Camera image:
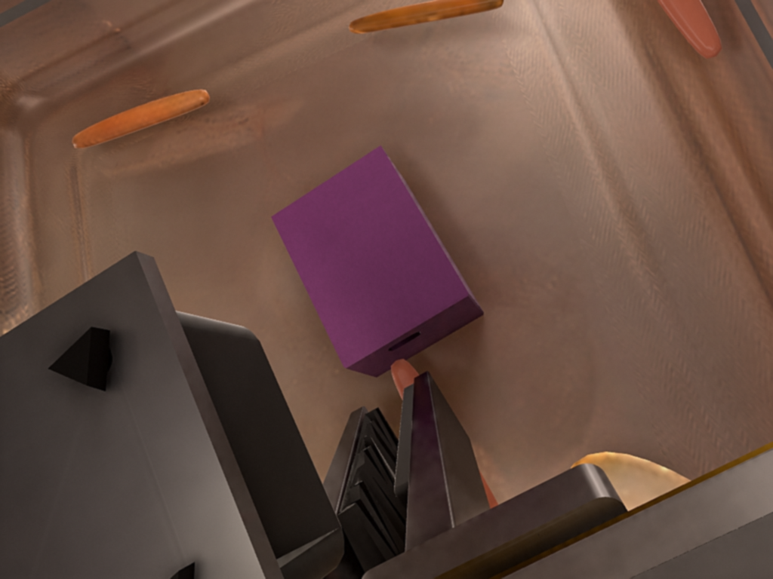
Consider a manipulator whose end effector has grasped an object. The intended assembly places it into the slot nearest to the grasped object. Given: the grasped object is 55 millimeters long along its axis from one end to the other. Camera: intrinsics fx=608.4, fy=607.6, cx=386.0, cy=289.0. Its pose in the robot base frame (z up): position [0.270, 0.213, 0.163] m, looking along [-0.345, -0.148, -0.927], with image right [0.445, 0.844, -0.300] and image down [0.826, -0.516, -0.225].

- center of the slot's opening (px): (404, 341)
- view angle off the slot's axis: 75°
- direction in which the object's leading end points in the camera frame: [-0.50, -0.84, 0.19]
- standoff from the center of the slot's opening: 1.6 mm
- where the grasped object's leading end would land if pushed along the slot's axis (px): (393, 354)
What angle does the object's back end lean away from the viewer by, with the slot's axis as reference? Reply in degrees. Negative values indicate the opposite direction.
9
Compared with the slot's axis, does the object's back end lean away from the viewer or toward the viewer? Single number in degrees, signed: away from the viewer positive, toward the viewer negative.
9
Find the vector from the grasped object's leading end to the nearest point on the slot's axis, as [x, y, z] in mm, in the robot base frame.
[0.0, 4.9, 5.1]
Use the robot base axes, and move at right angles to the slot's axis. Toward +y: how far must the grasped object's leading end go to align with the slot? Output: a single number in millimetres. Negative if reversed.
4.9
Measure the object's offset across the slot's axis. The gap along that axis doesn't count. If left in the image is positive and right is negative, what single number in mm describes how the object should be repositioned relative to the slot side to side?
-3.9 mm
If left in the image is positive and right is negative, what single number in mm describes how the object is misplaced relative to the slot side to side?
+3.9 mm
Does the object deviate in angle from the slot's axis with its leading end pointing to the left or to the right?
left
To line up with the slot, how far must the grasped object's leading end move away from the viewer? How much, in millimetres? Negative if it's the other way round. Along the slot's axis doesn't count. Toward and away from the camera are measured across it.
-5.9
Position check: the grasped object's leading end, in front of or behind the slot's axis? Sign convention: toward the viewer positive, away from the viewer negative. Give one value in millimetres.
-5.9
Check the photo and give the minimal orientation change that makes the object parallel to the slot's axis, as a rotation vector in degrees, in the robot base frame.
[0, -10, -1]
